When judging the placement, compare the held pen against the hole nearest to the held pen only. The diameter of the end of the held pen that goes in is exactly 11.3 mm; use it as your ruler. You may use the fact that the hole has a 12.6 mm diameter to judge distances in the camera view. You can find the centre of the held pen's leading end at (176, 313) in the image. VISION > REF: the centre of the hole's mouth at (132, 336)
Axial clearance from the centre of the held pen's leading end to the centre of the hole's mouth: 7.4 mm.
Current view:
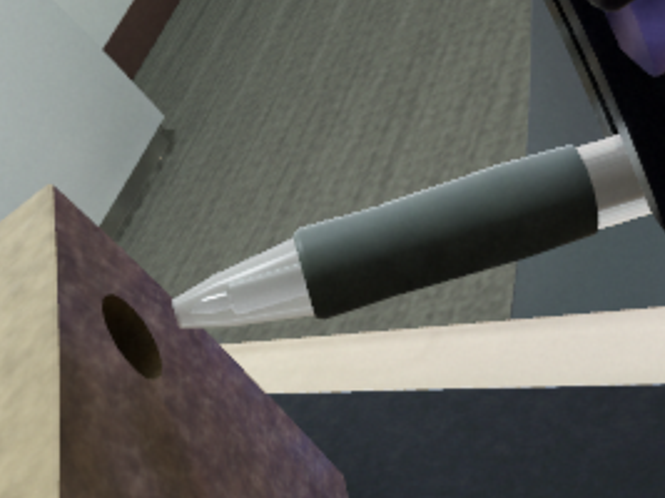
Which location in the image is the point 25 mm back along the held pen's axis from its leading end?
(364, 258)
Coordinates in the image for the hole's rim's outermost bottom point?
(158, 378)
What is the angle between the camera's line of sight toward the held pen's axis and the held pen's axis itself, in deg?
82
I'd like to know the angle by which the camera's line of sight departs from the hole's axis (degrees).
68
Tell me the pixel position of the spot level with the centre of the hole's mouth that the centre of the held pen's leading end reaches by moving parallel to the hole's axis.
(132, 343)
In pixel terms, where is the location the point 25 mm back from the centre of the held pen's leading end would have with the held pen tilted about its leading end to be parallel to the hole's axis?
(336, 203)
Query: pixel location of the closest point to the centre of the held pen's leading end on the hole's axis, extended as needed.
(177, 306)
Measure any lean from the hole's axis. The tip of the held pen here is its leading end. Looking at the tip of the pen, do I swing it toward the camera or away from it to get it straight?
Away
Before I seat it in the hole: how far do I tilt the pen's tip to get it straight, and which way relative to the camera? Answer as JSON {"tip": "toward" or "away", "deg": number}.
{"tip": "away", "deg": 11}
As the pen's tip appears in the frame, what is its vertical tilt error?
Tip tilted up
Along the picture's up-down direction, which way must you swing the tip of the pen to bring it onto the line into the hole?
Downward
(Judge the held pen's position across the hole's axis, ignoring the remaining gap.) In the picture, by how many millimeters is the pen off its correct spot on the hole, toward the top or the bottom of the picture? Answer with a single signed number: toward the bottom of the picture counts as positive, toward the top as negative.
+1 mm
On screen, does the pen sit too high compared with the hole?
No
